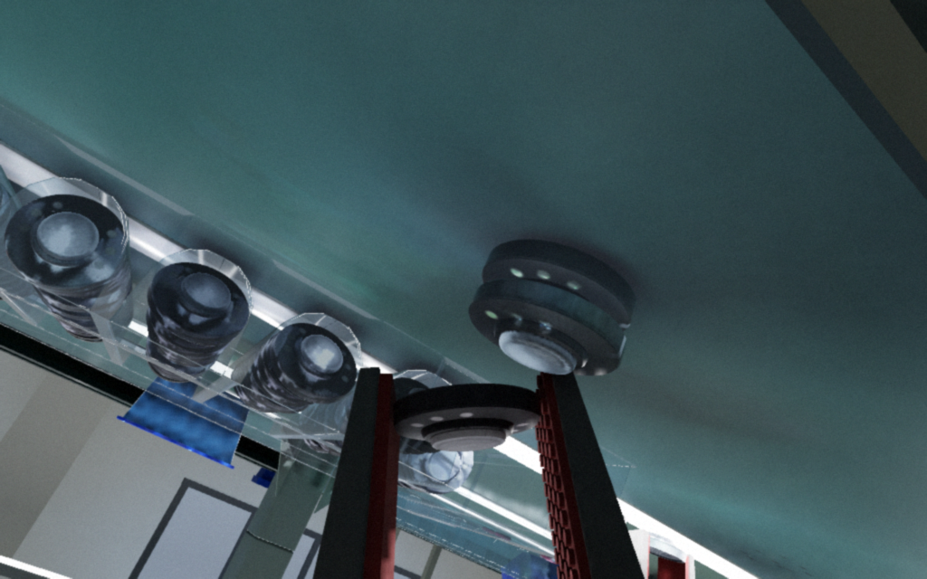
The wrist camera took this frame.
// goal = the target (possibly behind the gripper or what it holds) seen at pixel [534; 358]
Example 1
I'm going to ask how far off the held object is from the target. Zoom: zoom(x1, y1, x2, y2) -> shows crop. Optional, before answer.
zoom(320, 249, 650, 579)
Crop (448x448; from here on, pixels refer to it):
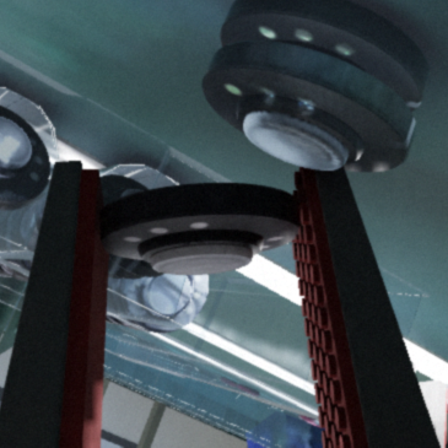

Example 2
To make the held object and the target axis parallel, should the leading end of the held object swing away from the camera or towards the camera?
Towards

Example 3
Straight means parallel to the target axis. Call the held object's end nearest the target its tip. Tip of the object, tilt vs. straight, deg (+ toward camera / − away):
-2.2°

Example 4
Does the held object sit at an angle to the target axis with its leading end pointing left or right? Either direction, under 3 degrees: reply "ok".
Left

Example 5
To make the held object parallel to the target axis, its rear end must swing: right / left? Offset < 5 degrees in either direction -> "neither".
Left

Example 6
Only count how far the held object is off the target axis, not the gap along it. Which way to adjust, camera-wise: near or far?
Near.

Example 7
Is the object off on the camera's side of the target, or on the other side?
the other side
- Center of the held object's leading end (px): [198, 211]
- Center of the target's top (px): [291, 148]
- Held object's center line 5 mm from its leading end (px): [200, 238]
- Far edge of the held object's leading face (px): [194, 234]
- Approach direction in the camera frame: [0.37, -0.85, 0.38]
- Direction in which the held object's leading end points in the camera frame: [-0.06, -0.90, 0.42]
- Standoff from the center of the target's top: 12 mm
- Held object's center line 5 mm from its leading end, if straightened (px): [188, 237]
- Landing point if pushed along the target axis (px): [222, 152]
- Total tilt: 25.4 degrees
